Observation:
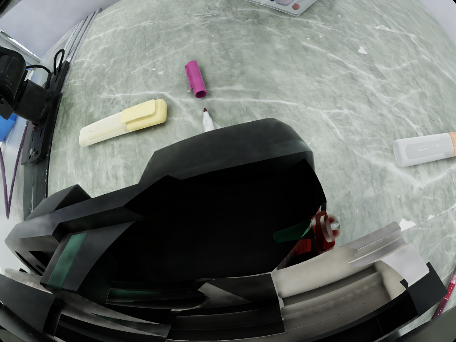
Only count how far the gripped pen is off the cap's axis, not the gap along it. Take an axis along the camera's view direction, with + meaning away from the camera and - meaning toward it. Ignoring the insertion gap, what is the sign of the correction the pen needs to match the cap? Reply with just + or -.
-

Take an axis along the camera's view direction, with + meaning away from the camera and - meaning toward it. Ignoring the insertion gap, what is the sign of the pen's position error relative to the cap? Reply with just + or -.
+

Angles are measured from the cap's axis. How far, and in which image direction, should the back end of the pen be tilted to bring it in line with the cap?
4° to the right
